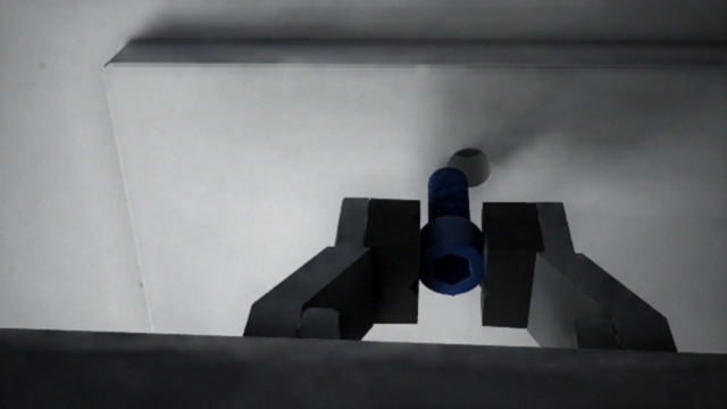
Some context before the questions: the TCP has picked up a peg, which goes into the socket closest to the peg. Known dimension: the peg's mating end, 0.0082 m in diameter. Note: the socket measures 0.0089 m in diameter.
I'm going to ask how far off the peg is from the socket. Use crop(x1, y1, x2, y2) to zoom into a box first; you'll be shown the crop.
crop(340, 100, 540, 300)
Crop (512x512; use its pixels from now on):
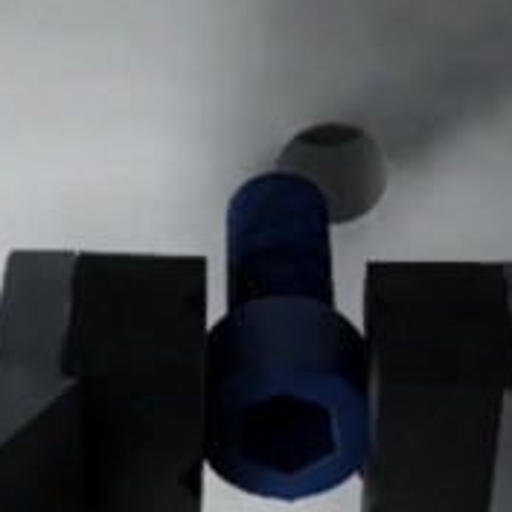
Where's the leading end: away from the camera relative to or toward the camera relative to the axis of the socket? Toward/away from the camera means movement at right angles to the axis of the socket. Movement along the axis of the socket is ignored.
Away
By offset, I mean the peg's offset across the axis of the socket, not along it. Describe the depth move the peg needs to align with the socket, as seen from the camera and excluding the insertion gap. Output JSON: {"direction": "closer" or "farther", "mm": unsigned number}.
{"direction": "closer", "mm": 2}
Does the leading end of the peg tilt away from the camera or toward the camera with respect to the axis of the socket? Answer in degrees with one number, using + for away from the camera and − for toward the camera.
-5.9
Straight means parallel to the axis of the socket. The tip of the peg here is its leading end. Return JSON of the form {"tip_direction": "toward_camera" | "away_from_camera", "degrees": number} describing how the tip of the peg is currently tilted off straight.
{"tip_direction": "toward_camera", "degrees": 5.9}
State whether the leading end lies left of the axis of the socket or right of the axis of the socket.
Left
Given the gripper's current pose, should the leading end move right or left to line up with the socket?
Right
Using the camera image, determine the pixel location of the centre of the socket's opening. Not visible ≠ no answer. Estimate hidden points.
[332, 174]
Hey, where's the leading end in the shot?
[276, 210]
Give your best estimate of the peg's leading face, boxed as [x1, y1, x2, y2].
[226, 168, 327, 251]
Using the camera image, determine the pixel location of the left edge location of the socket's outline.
[276, 177]
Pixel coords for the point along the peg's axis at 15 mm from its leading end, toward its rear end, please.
[281, 320]
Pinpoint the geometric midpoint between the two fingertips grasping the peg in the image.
[283, 319]
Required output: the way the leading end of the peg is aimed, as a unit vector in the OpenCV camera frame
[0.06, -0.58, 0.81]
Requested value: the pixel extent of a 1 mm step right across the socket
12.4
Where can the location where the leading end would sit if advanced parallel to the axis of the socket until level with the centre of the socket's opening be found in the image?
[276, 204]
